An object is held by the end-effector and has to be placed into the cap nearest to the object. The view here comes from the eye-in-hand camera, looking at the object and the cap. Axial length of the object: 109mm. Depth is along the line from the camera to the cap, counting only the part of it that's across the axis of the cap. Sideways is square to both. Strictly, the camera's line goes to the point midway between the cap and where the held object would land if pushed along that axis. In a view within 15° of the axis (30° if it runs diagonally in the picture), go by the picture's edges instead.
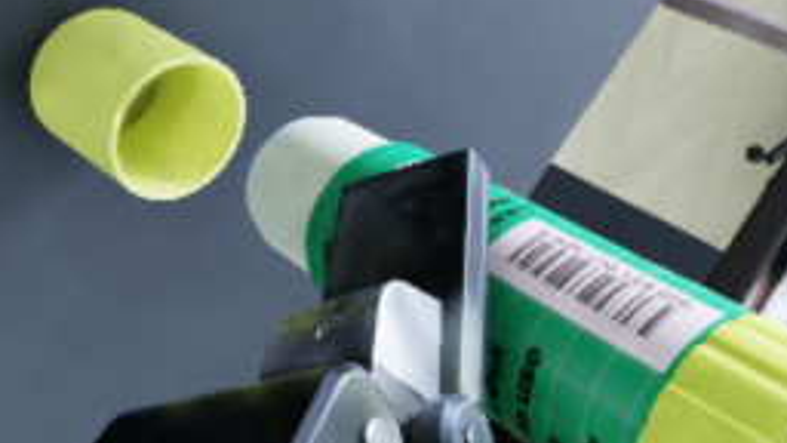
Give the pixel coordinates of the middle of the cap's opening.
(181, 130)
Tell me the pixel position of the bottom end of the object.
(304, 179)
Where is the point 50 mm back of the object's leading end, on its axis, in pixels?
(477, 285)
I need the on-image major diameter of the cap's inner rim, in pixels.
142 px
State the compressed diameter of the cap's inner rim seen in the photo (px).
108 px
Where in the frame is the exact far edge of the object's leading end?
(347, 207)
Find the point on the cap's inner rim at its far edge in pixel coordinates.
(225, 157)
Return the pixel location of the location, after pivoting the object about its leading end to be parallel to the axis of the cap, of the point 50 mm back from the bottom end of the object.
(509, 307)
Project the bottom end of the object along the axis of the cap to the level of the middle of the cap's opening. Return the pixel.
(212, 122)
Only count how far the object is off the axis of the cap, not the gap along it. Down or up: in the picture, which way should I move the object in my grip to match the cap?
down
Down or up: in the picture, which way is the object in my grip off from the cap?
up
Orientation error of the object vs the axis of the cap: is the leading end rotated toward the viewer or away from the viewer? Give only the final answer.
Away
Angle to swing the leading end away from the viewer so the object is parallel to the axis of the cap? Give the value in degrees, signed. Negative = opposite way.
-13
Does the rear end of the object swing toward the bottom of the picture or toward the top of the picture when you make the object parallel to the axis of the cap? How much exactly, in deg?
0 degrees
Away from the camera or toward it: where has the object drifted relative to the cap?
Away from it
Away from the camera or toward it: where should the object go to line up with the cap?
Toward it
